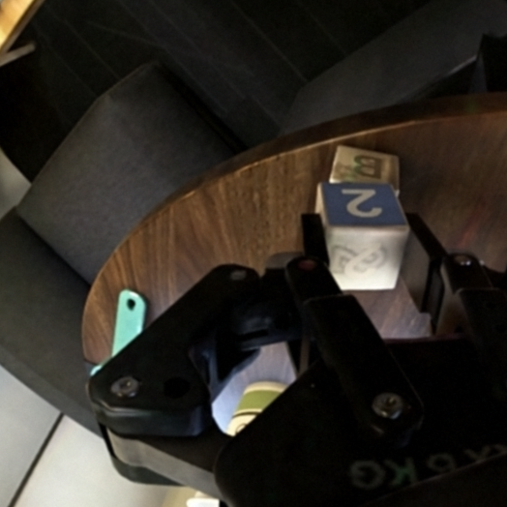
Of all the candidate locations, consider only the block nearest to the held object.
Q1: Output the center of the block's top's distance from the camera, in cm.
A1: 20.3 cm

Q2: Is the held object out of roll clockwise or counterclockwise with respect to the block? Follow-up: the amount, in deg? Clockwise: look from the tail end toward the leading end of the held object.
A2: 2.8° counterclockwise

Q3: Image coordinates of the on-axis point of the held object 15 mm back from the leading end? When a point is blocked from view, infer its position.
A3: [356, 235]

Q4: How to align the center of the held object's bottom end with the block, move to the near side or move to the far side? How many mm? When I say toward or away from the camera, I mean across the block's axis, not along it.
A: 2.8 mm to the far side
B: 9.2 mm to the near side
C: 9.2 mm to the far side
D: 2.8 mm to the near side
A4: C

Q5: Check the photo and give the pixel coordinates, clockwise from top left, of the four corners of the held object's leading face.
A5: [318, 180], [392, 182], [380, 241], [311, 241]

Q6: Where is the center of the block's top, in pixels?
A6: [358, 211]

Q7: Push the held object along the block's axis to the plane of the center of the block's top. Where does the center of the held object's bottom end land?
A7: [353, 194]

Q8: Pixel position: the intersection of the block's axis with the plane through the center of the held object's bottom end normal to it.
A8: [356, 231]

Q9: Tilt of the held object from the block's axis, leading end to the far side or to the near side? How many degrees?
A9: 3.3° to the far side

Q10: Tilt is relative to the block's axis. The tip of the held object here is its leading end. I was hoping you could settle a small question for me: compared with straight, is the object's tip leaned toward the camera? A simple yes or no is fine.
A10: No

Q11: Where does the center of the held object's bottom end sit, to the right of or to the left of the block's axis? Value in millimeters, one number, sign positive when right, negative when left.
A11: -3.0

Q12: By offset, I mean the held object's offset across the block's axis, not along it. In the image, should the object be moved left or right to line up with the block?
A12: Right

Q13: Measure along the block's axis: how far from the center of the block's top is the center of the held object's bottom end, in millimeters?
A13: 13.1 mm

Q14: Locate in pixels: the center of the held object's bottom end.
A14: [351, 212]

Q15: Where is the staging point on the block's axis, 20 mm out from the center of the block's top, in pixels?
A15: [354, 241]

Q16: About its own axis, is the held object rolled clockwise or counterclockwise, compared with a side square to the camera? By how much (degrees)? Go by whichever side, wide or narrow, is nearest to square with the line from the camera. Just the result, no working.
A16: 18.7° clockwise

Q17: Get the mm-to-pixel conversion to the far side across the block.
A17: 1.8
